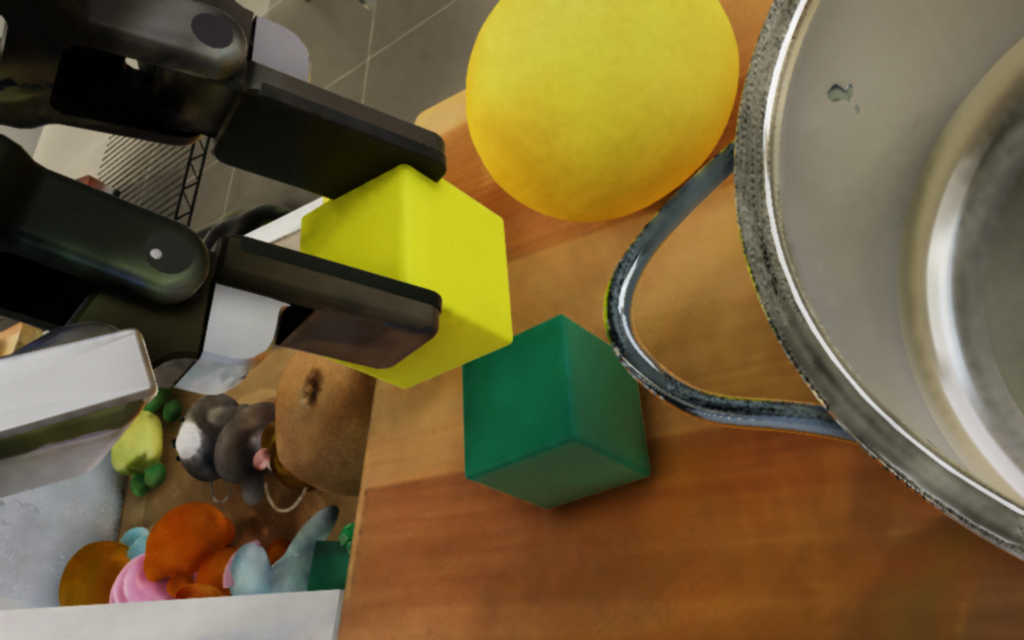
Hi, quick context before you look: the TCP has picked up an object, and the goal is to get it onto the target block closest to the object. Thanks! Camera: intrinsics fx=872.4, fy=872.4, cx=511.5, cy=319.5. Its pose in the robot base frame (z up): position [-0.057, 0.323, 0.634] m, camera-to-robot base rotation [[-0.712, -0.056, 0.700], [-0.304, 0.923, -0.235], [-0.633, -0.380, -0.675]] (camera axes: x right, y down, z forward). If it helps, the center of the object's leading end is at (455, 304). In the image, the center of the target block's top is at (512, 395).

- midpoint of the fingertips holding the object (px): (415, 256)
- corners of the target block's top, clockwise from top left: (459, 358), (562, 310), (575, 438), (462, 480)
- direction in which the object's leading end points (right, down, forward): [0.62, 0.34, 0.71]
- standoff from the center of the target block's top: 18 mm
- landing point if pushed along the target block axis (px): (511, 337)
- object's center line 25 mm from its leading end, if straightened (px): (364, 252)
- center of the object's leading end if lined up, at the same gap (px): (453, 365)

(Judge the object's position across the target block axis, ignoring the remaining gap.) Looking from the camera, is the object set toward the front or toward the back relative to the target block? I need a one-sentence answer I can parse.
It is set toward the back.

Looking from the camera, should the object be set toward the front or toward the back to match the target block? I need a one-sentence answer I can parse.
It should be set toward the front.

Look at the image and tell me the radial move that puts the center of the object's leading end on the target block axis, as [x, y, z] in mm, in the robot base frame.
[-5.8, 12.7, 0.0]

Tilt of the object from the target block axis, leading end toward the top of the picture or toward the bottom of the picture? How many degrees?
up, 2 degrees

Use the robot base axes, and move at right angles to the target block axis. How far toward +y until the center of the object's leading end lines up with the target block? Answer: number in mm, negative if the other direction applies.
13

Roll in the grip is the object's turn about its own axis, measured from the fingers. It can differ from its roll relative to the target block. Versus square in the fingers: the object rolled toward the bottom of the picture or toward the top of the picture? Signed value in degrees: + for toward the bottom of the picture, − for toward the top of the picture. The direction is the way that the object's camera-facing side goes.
-5

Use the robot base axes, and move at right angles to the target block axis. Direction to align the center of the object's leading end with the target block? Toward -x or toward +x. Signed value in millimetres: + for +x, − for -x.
-6

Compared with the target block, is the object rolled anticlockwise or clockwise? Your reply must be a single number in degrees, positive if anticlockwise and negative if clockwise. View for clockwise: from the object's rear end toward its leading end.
-1

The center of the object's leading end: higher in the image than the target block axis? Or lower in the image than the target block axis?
higher

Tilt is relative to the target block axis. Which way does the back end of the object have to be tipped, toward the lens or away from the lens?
Away from the lens

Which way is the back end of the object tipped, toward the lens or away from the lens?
Toward the lens

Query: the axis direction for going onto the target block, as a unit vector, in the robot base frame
[0.00, 0.00, -1.00]
